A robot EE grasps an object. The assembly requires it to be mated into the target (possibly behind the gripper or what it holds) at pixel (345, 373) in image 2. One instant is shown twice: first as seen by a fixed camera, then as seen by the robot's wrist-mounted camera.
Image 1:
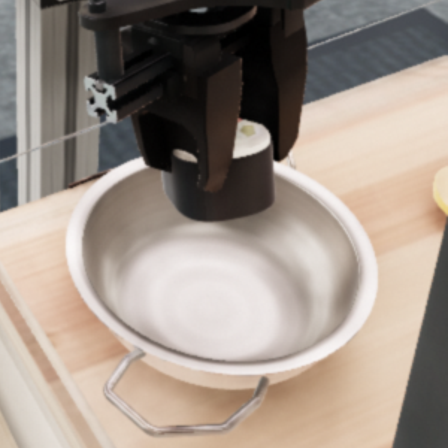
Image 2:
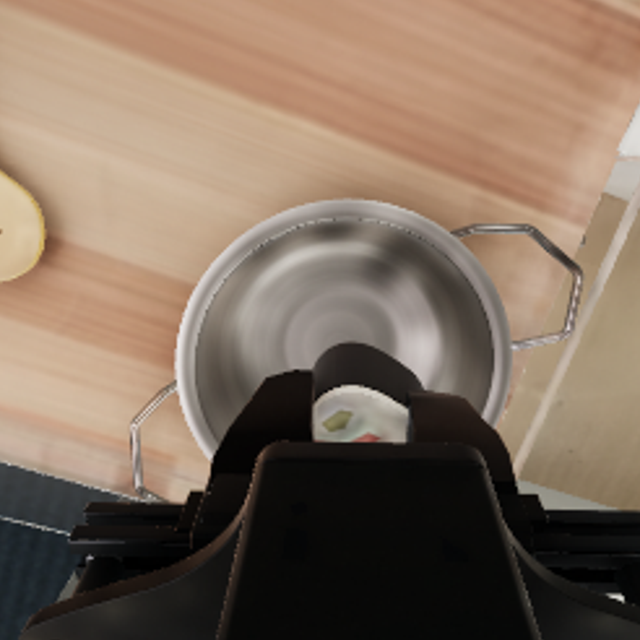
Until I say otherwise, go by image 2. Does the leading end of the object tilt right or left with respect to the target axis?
right
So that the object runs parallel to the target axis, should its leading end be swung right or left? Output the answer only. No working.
left
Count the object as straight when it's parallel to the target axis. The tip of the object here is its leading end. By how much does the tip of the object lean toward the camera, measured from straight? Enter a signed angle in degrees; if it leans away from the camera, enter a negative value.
12°
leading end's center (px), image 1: [218, 193]
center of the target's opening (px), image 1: [215, 247]
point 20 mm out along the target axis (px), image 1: [219, 200]
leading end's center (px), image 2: [354, 402]
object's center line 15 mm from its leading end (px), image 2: [354, 438]
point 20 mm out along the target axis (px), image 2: [351, 397]
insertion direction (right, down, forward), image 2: [-0.03, -0.29, 0.96]
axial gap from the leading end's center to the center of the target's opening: 23.0 mm
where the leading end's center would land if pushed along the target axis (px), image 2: [347, 374]
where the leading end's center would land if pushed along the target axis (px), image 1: [214, 247]
